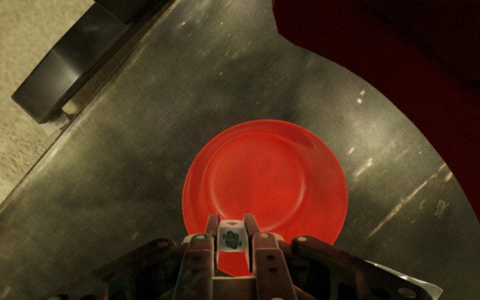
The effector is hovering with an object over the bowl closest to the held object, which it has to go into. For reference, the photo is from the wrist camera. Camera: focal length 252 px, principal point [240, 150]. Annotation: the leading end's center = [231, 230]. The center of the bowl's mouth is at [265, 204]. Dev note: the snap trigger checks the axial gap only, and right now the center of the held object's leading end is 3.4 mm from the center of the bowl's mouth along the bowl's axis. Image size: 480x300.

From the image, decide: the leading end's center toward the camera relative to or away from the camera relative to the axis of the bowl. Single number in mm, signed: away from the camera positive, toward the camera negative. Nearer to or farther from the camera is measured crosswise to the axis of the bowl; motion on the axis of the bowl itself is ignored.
13
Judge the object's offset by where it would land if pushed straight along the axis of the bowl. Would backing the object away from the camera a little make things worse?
Yes
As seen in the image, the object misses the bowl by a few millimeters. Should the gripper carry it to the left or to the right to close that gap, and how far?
To the right, 27 mm
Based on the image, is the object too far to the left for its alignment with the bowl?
Yes
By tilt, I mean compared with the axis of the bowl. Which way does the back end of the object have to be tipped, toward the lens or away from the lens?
Away from the lens
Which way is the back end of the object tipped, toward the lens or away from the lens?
Toward the lens
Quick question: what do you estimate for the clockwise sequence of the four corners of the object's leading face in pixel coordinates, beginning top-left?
[220, 219], [243, 219], [242, 242], [219, 241]
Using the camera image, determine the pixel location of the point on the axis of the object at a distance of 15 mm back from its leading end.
[231, 239]
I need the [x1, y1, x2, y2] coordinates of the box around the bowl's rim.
[184, 121, 346, 279]
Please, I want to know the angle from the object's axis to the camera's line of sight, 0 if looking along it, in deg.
20.4°
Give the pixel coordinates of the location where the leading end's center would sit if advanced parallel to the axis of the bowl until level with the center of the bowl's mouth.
[231, 228]
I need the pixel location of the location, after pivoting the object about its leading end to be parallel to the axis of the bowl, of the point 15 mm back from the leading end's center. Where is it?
[231, 241]
